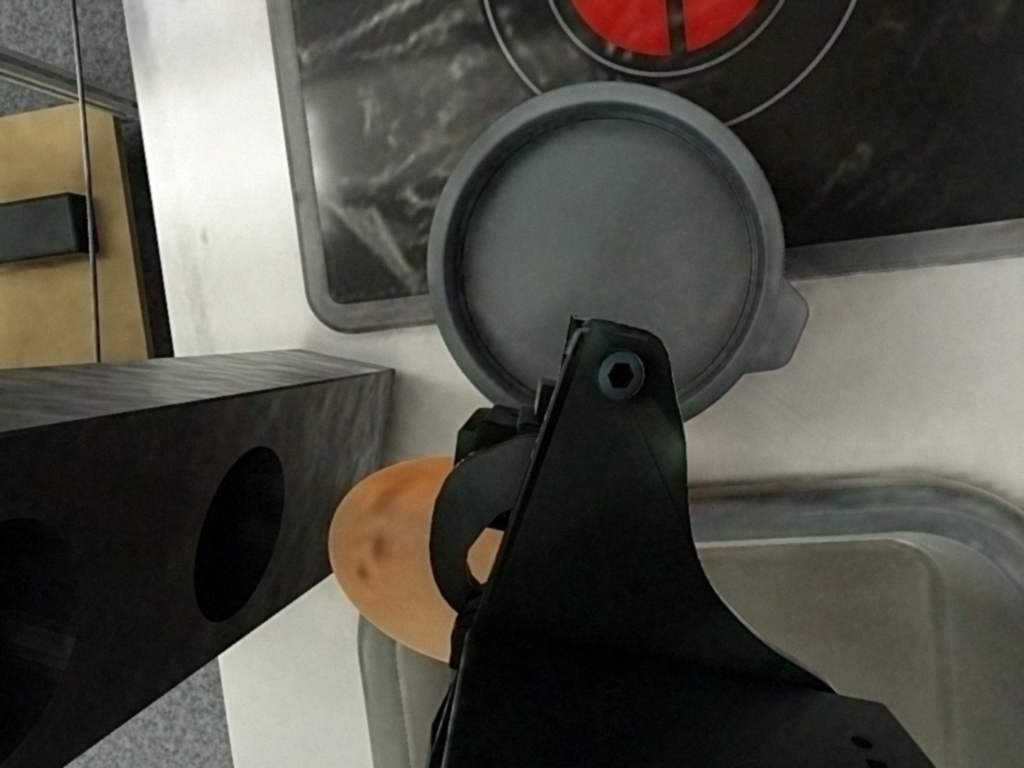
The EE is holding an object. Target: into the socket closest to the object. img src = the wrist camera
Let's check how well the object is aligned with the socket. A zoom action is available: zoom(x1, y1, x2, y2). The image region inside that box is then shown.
zoom(110, 358, 520, 768)
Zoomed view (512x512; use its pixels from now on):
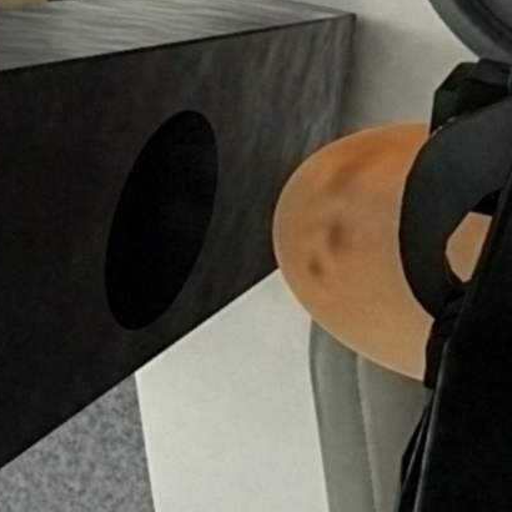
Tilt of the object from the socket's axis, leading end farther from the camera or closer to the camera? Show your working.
Leading end at (278, 206)
20 mm back along its center line: (408, 240)
If it were straight, that would be at (406, 238)
The difference has a component of 3.3 px farther from the camera
At about 1.54 px/mm, that's 3.3 / 1.54 = 2.1 mm
Its tail end leans asin(2.1 / 20) = 6° that way, so its leading end points closer to the camera
So: closer
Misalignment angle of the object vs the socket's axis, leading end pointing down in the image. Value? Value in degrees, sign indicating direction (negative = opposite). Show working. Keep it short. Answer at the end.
Leading end at (278, 206)
20 mm back along its center line: (408, 240)
If it were straight, that would be at (406, 238)
The difference has a component of 1.6 px down in the image
At about 7.01 px/mm, that's 1.6 / 7.01 = 0.2 mm
Its tail end leans asin(0.2 / 20) = 1° that way, so its leading end points up in the image
So: -1
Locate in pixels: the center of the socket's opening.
(166, 218)
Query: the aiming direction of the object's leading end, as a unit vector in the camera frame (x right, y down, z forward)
[-0.97, -0.24, 0.08]
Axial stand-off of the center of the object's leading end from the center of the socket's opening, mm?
16.5 mm
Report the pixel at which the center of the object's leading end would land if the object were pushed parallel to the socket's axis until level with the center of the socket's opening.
(177, 181)
